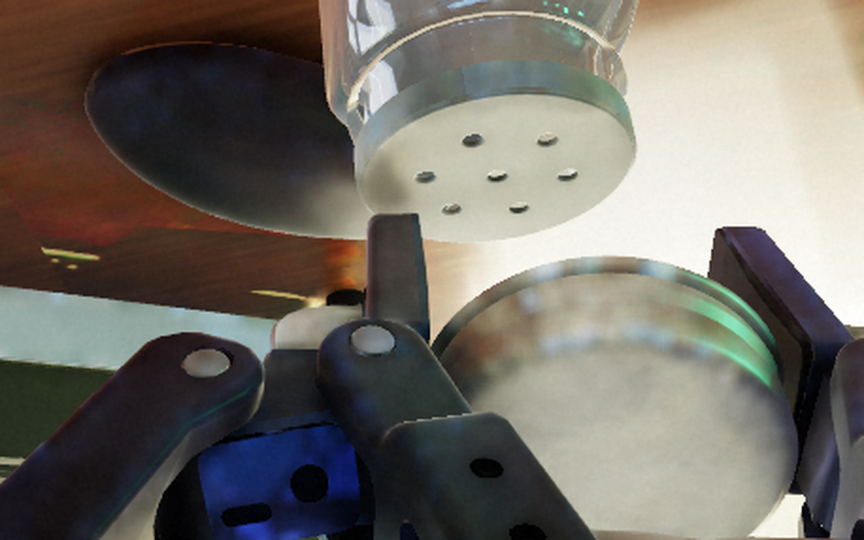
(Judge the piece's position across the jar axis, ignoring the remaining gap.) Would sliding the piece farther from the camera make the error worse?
No
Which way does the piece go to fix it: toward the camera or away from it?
Away from the camera, 2.7 mm.
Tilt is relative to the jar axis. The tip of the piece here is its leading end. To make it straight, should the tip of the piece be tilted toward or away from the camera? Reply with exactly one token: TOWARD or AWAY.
TOWARD
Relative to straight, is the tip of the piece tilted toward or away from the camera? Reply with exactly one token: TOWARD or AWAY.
AWAY
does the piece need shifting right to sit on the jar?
no
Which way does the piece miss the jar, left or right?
right
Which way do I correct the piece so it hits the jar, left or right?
left
